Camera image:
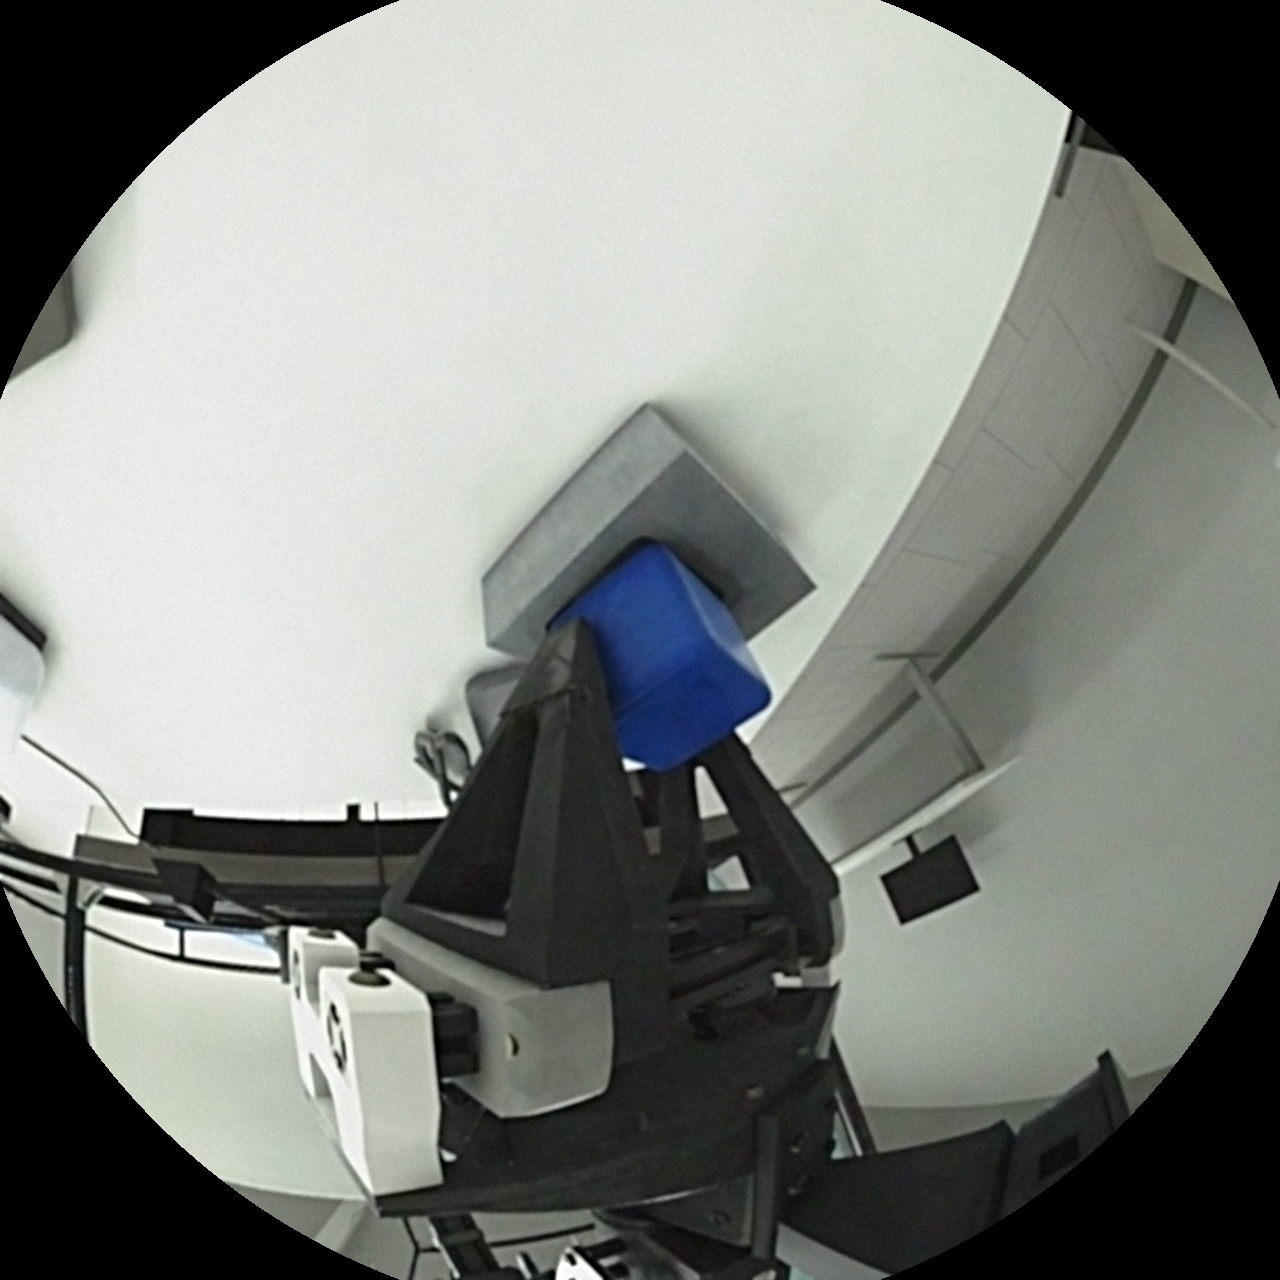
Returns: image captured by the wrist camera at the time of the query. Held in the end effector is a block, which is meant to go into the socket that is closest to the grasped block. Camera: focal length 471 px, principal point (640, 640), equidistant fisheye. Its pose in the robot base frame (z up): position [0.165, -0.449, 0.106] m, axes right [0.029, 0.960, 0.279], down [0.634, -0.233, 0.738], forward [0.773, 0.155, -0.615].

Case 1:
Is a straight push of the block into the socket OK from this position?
No. Roll the block 6° counterclockwise, as seen from its tail end. Then slide it straight in.
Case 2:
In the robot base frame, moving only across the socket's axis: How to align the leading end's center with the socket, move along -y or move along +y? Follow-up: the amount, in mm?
0 mm
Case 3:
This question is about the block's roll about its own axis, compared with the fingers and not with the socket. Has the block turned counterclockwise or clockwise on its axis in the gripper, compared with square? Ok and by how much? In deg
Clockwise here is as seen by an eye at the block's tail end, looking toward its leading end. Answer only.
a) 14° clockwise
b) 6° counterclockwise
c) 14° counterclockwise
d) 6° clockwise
d
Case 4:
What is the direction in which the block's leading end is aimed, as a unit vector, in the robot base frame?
[0.02, 0.01, -1.00]
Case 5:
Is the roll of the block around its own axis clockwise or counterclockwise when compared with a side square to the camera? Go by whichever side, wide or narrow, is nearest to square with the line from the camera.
counterclockwise
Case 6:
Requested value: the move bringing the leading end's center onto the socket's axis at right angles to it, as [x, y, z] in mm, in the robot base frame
[0.2, 0.1, 0.0]
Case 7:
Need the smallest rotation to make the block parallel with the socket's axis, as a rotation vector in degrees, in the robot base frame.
[0, 1, 0]
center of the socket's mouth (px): (638, 612)
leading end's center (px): (638, 613)
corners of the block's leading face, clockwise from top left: (545, 623), (652, 536), (722, 604), (628, 672)
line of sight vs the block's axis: 48°
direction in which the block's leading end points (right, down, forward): [-0.27, -0.73, 0.63]
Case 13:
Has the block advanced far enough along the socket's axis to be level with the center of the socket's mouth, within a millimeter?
yes
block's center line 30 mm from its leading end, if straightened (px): (671, 696)
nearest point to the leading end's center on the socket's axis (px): (639, 613)
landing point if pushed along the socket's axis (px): (638, 611)
